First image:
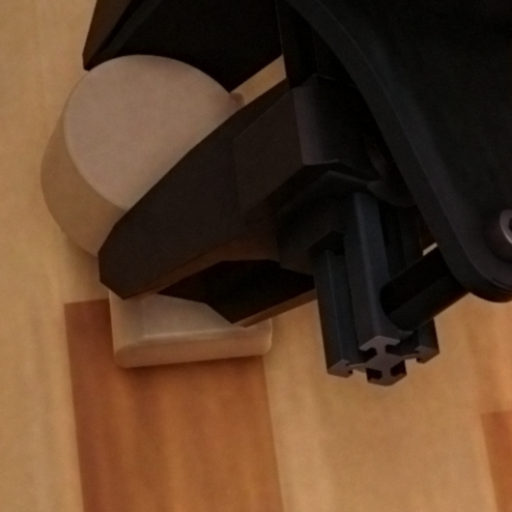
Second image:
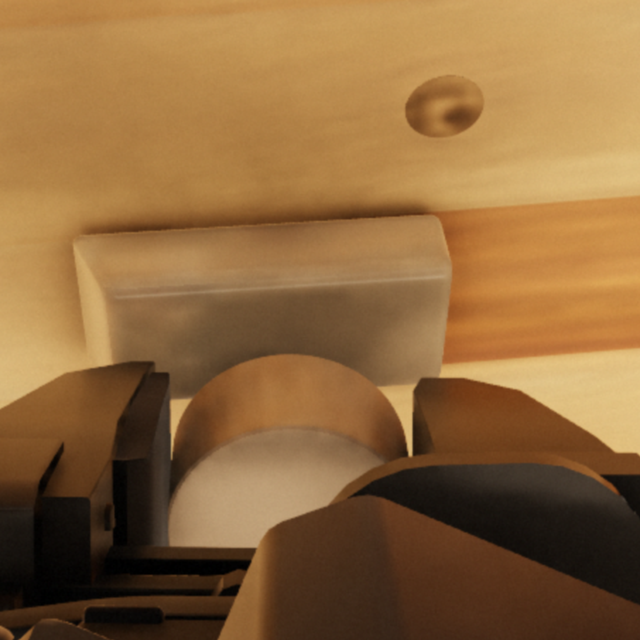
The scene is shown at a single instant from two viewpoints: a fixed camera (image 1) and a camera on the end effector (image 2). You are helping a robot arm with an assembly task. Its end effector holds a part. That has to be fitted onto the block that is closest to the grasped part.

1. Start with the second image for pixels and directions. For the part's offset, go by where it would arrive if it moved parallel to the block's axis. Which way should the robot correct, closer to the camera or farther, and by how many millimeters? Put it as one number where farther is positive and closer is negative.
-7.3 mm

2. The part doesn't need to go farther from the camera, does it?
No, it doesn't.

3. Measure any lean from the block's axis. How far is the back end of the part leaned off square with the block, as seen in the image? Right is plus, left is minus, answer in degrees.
-3°

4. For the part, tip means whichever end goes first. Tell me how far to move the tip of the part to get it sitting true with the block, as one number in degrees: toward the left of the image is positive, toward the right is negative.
3°

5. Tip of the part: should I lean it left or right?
Left.

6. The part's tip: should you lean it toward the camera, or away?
toward

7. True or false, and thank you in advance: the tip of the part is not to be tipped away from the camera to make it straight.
True
